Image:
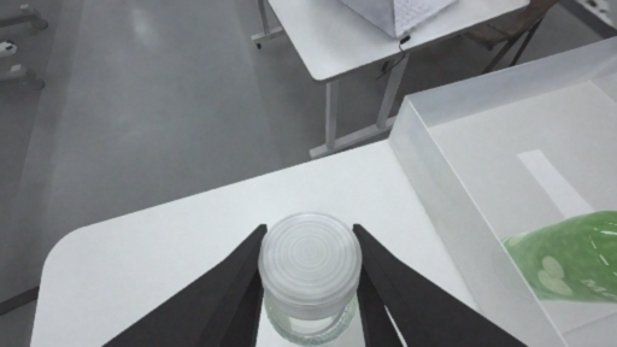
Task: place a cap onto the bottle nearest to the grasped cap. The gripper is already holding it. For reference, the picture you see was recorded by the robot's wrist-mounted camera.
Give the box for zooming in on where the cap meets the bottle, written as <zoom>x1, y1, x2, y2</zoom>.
<zoom>220, 147, 420, 347</zoom>
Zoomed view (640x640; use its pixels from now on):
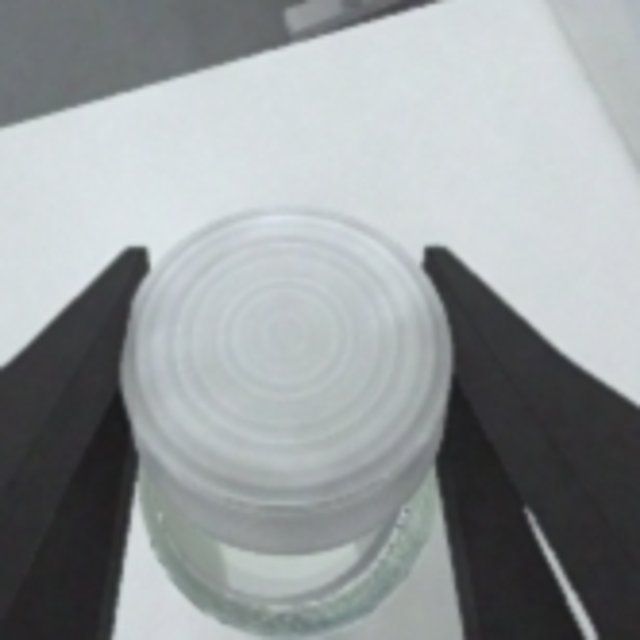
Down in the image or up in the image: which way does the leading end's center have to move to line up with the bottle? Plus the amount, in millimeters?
down, 8 mm
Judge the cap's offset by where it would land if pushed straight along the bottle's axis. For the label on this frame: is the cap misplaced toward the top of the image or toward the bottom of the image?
Top
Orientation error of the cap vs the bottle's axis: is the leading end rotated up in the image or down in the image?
down
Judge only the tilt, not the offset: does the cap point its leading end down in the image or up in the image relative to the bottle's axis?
down
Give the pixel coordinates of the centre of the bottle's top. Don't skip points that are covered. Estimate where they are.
(273, 452)
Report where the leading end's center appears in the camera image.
(287, 384)
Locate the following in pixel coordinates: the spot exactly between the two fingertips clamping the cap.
(286, 279)
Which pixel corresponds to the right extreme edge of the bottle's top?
(398, 452)
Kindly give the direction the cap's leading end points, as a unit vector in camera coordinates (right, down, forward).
[0.03, 0.73, 0.68]
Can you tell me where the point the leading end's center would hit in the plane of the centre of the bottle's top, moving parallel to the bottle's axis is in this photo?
(292, 394)
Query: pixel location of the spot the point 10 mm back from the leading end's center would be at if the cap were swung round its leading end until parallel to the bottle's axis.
(283, 375)
